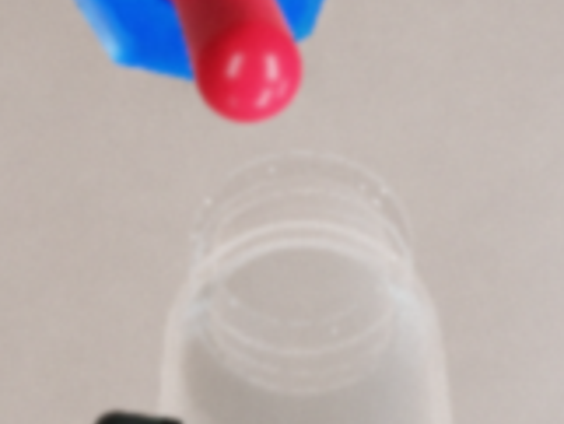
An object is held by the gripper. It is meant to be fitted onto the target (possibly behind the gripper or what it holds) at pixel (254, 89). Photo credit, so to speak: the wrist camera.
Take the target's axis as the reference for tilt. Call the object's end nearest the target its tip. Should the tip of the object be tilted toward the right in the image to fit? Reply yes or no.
no

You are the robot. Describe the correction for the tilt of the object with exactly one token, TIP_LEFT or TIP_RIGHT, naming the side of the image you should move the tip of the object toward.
TIP_LEFT

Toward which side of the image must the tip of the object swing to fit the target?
Left

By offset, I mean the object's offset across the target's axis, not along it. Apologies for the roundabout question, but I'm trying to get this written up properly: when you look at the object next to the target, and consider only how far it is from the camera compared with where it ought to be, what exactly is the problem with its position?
It's too far from the camera

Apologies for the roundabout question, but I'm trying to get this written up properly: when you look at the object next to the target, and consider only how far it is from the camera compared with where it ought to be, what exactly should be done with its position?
Move it closer to the camera
